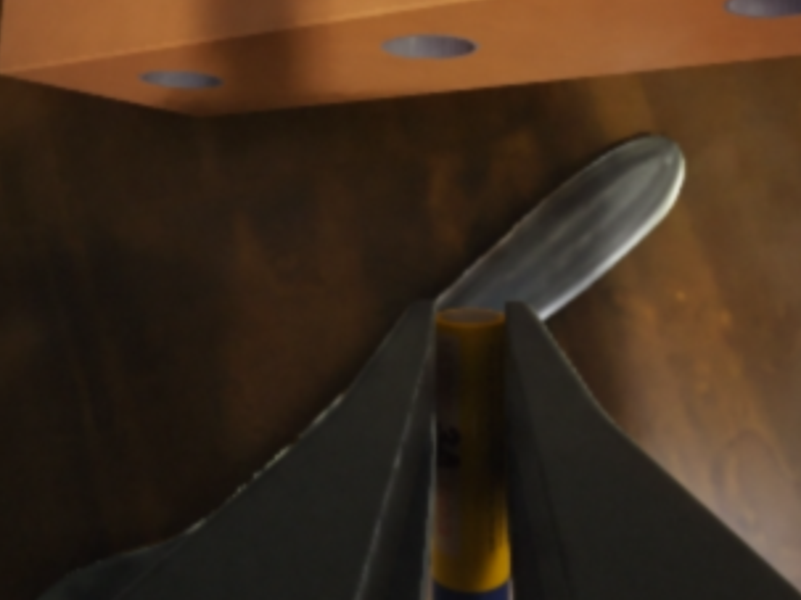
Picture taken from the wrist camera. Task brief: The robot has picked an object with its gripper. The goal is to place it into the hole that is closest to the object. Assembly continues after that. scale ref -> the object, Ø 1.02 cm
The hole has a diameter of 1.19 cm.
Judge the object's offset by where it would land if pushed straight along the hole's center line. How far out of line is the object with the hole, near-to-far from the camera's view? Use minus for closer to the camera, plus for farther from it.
+5 mm

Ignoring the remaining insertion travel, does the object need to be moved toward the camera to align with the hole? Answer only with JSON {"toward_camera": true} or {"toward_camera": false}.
{"toward_camera": true}

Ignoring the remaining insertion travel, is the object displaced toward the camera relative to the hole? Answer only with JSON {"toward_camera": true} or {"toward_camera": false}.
{"toward_camera": false}

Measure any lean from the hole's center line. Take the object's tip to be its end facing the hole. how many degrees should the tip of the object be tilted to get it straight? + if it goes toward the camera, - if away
-10°

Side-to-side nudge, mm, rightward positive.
-5 mm

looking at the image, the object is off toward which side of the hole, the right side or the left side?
the right side
